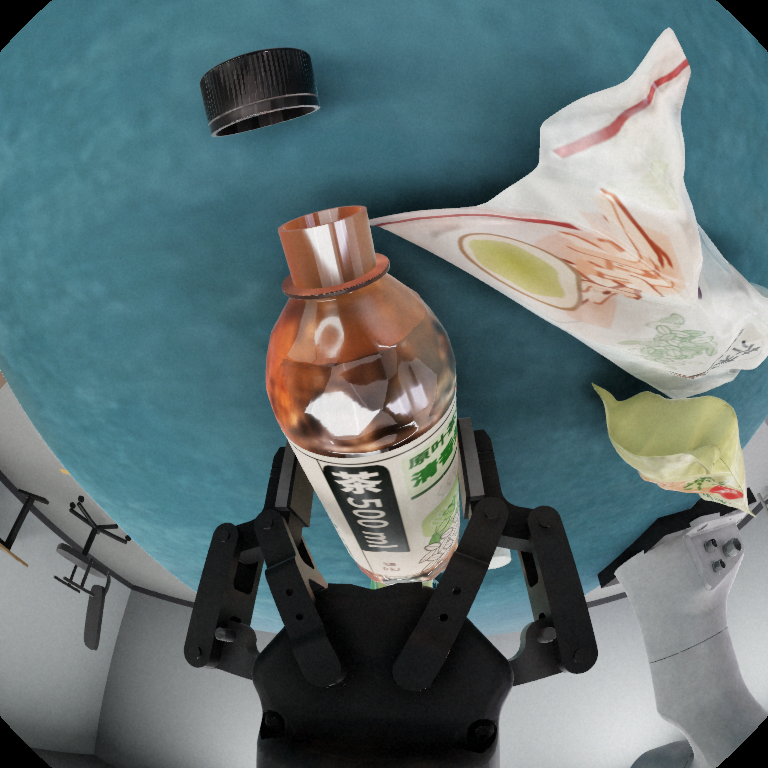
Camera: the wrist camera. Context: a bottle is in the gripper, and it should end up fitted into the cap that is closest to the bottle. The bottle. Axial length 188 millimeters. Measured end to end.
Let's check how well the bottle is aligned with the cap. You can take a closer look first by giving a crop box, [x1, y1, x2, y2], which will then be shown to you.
[100, 0, 570, 470]
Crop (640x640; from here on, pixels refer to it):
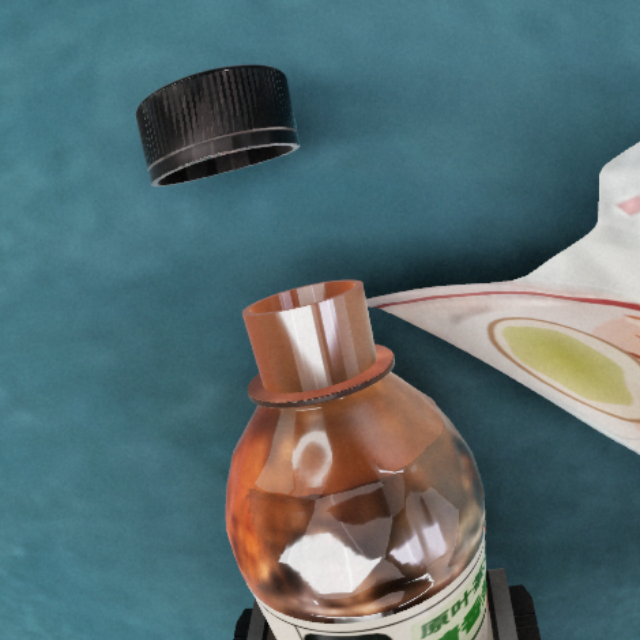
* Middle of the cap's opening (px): [225, 164]
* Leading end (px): [301, 295]
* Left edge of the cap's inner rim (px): [158, 184]
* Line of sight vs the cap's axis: 82°
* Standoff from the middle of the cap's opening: 31 mm
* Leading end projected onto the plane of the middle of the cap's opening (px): [270, 150]
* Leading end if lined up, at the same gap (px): [258, 303]
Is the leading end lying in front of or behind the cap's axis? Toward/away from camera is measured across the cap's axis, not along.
In front
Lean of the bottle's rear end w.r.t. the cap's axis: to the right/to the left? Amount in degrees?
1° right
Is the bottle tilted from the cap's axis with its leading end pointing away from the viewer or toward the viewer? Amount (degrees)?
0°
